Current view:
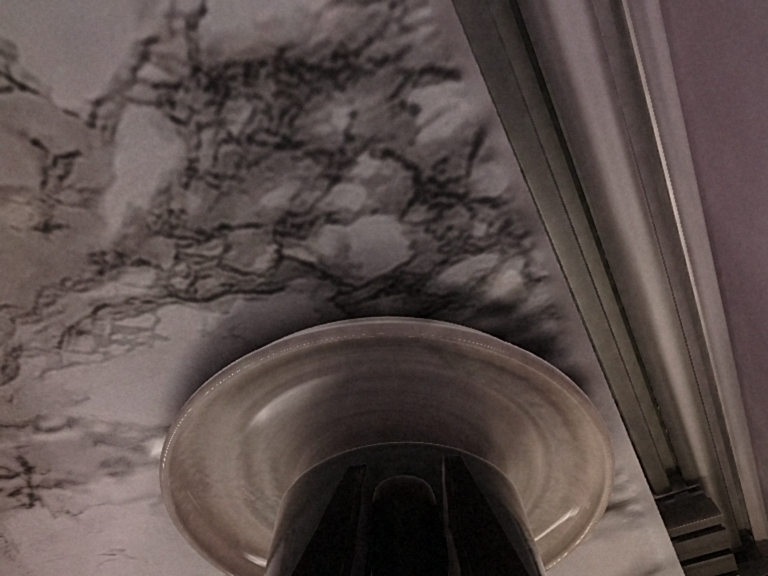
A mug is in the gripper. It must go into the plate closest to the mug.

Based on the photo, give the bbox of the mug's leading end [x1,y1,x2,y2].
[286, 438, 512, 564]
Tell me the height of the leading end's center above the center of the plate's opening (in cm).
0.96 cm
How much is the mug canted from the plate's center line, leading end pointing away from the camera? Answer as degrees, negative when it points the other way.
-4
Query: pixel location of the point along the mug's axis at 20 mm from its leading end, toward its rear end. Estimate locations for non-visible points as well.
[402, 567]
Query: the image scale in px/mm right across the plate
2.4
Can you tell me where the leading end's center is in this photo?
[399, 510]
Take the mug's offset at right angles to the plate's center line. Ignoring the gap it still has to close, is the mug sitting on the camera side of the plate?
Yes
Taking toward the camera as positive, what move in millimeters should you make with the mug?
-13.9 mm
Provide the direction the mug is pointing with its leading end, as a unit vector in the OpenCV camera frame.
[-0.02, -0.56, 0.83]
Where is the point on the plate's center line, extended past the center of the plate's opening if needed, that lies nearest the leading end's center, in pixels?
[388, 531]
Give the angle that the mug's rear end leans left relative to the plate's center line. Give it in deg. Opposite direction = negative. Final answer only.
0
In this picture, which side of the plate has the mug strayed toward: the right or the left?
It has strayed toward the right.
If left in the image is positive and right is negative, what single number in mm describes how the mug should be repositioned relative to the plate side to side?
+4.5 mm
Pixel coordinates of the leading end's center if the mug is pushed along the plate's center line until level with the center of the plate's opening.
[398, 487]
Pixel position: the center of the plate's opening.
[388, 509]
